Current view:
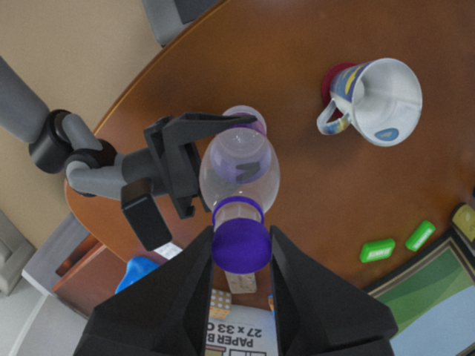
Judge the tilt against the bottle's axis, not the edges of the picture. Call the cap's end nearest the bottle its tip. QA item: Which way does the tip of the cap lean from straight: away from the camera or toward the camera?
The tip leans 2° away from the camera.

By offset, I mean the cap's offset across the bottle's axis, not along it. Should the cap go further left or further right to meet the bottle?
left

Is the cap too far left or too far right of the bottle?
right

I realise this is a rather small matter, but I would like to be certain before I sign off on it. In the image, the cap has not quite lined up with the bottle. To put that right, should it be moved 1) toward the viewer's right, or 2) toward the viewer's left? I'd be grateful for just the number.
2

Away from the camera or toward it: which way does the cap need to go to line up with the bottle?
toward

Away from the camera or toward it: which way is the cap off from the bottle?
away

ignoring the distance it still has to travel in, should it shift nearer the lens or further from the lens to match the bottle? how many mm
nearer the lens, 2.7 mm
